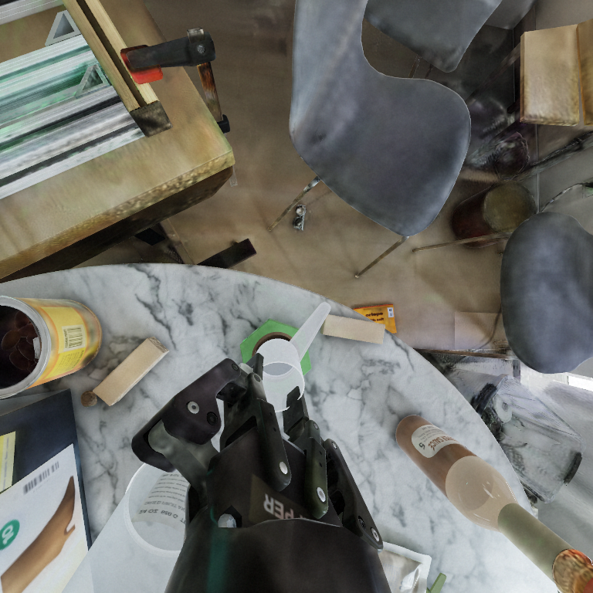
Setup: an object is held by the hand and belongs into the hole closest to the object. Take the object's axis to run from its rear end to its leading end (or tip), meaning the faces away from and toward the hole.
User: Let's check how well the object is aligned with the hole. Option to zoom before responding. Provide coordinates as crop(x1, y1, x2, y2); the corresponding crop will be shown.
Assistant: crop(230, 300, 330, 400)
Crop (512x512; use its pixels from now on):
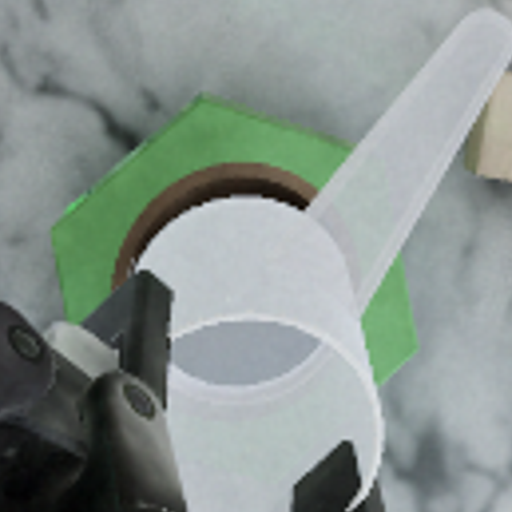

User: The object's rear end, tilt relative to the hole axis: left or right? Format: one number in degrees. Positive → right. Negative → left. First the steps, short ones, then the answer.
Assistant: Leading end at [240, 297]
30 mm back along its center line: [242, 382]
If it were straight, that would be at [245, 336]
The difference has a component of 3.1 px left
At about 5.72 px/mm, that's 3.1 / 5.72 = 0.5 mm
Its rear end leans asin(0.5 / 30) = 1° that way, so its leading end points right
=> -1

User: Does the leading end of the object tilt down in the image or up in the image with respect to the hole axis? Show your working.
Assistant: Leading end at [240, 297]
30 mm back along its center line: [242, 382]
If it were straight, that would be at [245, 336]
The difference has a component of 48.1 px down in the image
At about 5.79 px/mm, that's 48.1 / 5.79 = 8.3 mm
Its rear end leans asin(8.3 / 30) = 16° that way, so its leading end points up in the image
=> Up

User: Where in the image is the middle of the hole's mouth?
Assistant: [237, 291]

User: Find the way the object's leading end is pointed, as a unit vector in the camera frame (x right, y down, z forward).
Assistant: [-0.09, -0.23, 0.97]

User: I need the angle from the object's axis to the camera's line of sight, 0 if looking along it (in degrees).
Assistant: 29

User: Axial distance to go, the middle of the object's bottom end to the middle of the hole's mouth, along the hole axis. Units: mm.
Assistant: Hard to tell from nearly end-on: about 1 to 26 mm. A look from the side would help.

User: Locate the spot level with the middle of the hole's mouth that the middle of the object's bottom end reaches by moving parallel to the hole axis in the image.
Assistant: [239, 289]

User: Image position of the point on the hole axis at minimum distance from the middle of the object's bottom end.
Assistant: [238, 299]
